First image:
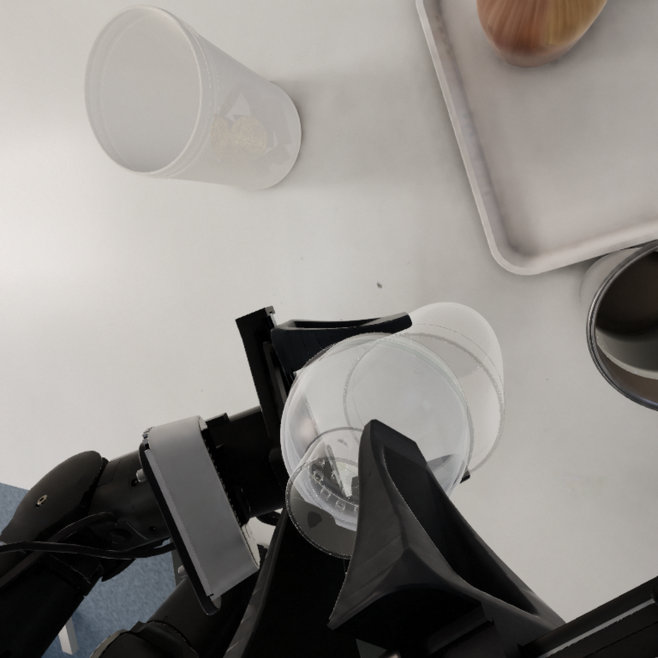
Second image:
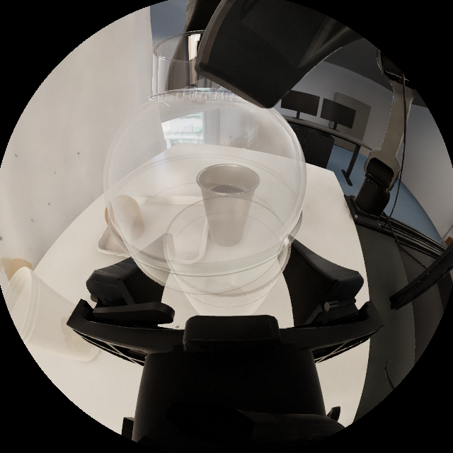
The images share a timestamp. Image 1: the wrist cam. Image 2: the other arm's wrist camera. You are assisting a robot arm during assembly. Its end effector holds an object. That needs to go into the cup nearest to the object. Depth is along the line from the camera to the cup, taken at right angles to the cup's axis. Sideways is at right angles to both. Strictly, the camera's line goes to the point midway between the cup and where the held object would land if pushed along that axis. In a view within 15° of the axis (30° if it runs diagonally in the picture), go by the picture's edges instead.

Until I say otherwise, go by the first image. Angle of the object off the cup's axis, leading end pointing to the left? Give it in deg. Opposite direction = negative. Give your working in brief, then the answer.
Leading end at (381, 410)
50 mm back along its center line: (358, 466)
If it were straight, that would be at (349, 460)
The difference has a component of 10.6 px to the right
At about 2.62 px/mm, that's 10.6 / 2.62 = 4.0 mm
Its rear end leans asin(4.0 / 50) = 5° that way, so its leading end points to the left
Final answer: 5
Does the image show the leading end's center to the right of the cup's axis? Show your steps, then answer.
Leading end at (381, 410), cup at (418, 410)
Gap along the axis ≈ 23.1 mm
Pushed straight in, it lands at (392, 394)
Its miss has a component of 29.9 px to the left
Scale that way ≈ 1.89 px/mm
Offset = 29.9 / 1.89 = 15.8 mm
Final answer: no
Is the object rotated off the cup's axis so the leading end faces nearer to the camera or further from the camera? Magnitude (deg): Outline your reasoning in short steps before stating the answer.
If it were straight, the object would be seen about 28° from end-on
It's seen about 28° from end-on
Its rear end leans 28 - 28 = 0°
Final answer: 0 deg
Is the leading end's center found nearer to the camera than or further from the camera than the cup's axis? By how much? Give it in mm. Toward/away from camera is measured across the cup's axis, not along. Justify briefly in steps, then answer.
The first image: leading end at (381, 410), cup at (418, 410)
The second image: leading end at (205, 219), cup at (227, 234)
Let g be the gap along the axis, d the offset away from the first image's camera, and s the offset to the right in the first image
s ≈ -15.8 mm
In the first image it looks 8.0 mm out along the axis: 0.43 g + 0.9 d + 0.07 s = 8.0
In the second image it looks 7.2 mm out along the axis: 0.66 g - 0.53 d + 0.53 s = 7.2
Solving: g = 22.9 mm, d = -0.8 mm
Final answer: 0.8 mm nearer
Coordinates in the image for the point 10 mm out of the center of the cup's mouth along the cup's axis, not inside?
(414, 417)
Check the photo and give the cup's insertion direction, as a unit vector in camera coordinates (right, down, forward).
[0.37, -0.22, 0.90]
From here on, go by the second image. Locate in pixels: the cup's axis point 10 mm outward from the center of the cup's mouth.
(227, 223)
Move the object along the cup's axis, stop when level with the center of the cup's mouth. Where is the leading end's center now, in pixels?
(208, 246)
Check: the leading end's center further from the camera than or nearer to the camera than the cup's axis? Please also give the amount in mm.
9.5 mm nearer
